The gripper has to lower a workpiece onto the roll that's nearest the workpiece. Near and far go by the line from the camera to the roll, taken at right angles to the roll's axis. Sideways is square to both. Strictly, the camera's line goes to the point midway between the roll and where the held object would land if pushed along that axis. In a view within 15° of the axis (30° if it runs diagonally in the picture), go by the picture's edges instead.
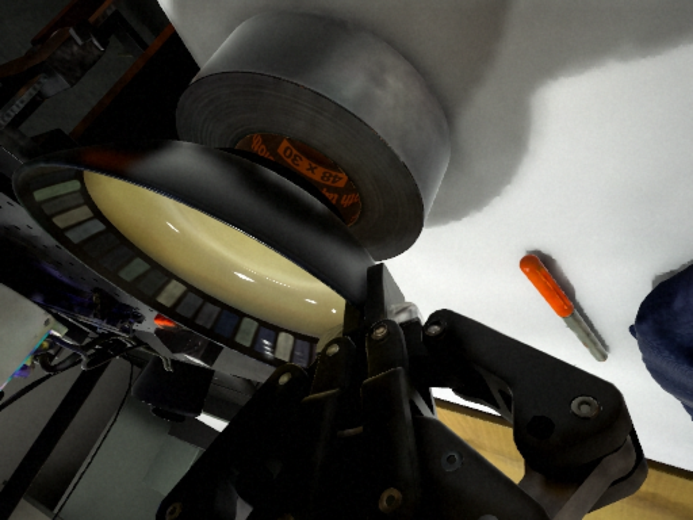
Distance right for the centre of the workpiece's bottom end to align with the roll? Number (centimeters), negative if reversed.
0.55

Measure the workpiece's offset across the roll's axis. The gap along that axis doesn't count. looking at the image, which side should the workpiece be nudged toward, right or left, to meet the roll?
right

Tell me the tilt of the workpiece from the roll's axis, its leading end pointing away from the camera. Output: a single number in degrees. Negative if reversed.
-1

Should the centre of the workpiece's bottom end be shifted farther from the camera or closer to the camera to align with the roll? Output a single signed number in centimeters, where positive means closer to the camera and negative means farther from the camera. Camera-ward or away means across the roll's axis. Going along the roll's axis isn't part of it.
0.96

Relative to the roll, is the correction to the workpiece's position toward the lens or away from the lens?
Toward the lens
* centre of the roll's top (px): (296, 186)
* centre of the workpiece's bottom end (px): (270, 209)
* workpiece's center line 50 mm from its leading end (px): (227, 285)
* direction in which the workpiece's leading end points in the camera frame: [0.38, -0.82, 0.43]
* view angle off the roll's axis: 58°
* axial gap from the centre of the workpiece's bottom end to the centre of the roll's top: 1.57 cm
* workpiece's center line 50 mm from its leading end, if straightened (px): (227, 285)
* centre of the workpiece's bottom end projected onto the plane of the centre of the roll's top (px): (283, 188)
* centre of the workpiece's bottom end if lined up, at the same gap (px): (283, 207)
